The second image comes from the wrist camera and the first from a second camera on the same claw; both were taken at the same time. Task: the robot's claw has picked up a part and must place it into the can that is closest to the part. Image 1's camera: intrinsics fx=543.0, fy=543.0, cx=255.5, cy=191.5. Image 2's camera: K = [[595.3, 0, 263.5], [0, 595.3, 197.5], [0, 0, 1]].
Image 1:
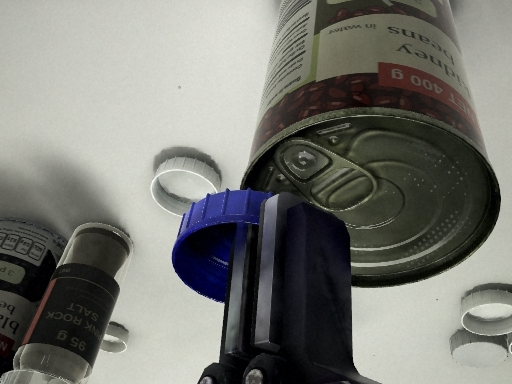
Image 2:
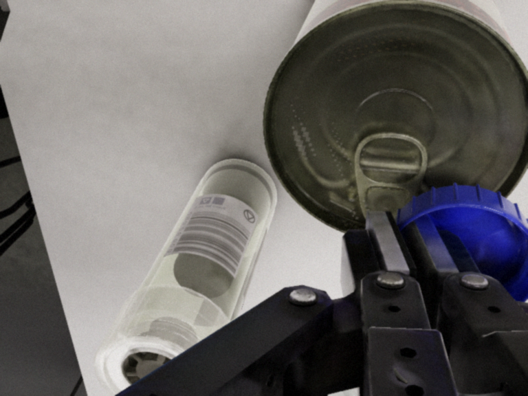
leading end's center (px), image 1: [249, 234]
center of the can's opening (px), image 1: [363, 215]
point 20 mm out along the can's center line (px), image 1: [364, 270]
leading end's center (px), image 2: [457, 242]
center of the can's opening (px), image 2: [393, 136]
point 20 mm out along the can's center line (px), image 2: [391, 172]
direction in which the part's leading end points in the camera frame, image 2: [0.22, -0.51, 0.83]
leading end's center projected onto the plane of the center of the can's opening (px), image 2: [455, 217]
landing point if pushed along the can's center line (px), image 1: [254, 202]

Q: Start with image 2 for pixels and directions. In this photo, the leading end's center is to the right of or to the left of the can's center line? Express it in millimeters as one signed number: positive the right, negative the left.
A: 16.4

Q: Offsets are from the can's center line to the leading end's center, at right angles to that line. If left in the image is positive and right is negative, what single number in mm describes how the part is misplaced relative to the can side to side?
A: -16.4 mm

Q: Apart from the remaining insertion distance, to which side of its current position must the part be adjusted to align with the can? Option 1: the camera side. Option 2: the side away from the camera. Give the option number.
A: 1

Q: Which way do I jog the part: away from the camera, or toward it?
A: toward

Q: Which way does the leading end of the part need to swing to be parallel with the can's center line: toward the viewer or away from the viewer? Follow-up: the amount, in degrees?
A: 2° toward
